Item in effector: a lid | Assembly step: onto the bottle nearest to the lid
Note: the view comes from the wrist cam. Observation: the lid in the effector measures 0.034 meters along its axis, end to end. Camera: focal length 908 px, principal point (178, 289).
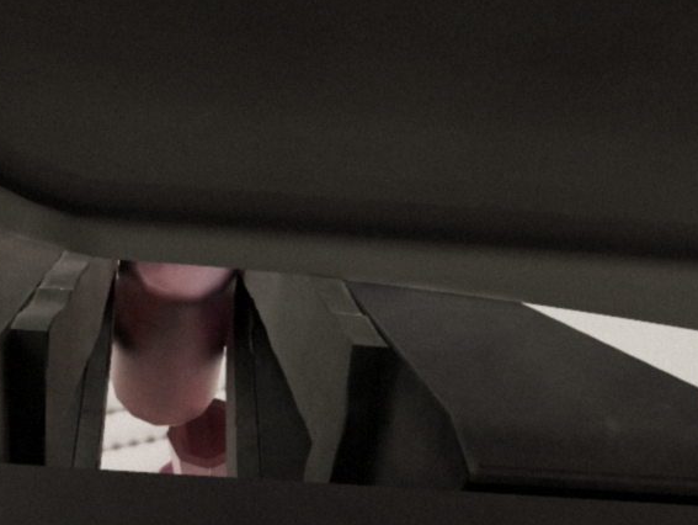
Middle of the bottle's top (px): (206, 431)
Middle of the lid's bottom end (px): (164, 377)
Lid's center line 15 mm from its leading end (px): (171, 326)
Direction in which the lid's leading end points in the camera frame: [-0.07, 0.54, 0.84]
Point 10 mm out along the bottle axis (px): (203, 401)
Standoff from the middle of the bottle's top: 10 mm
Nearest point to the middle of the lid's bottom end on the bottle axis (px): (203, 402)
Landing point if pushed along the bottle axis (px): (169, 407)
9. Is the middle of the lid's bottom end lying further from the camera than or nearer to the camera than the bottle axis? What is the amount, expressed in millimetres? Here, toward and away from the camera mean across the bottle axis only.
5 mm further
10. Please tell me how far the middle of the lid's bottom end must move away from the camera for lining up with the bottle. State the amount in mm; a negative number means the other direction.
-5
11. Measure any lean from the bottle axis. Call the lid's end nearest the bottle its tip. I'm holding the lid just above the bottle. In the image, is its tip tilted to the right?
No
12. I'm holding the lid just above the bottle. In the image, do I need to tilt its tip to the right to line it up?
Yes
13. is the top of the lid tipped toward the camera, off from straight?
yes
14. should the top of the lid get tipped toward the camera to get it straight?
no
